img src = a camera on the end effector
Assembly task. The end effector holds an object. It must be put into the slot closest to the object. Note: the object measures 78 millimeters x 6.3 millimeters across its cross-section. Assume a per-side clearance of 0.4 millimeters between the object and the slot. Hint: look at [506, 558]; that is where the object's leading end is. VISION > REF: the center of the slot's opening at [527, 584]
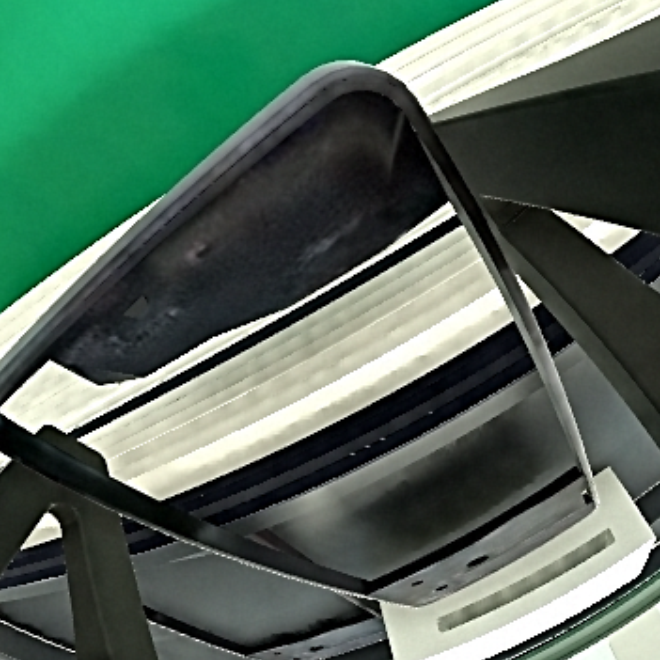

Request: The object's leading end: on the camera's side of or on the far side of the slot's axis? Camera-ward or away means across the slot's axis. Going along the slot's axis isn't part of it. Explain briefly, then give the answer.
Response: Leading end at [506, 558], slot at [527, 584]
Gap along the axis ≈ 22.2 mm
Pushed straight in, it lands at [512, 573]
Its miss has a component of 16.6 px away from the camera
Scale that way ≈ 2.2 px/mm
Offset = 16.6 / 2.2 = 7.5 mm
Final answer: Far side

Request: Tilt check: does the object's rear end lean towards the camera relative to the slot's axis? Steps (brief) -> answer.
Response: Leading end at [506, 558]
50 mm back along its center line: [466, 533]
If it were straight, that would be at [486, 509]
The difference has a component of 12.4 px towards the camera
At about 3.03 px/mm, that's 12.4 / 3.03 = 4.1 mm
Its rear end leans asin(4.1 / 50) = 5° that way, so its leading end points away from the camera
Final answer: Yes

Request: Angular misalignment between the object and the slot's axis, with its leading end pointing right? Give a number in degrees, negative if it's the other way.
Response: 9

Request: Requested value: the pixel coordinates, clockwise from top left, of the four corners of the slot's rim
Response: [435, 619], [608, 527], [616, 541], [439, 633]

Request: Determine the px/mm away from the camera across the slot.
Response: 2.2

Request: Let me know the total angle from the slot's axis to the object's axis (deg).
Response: 10
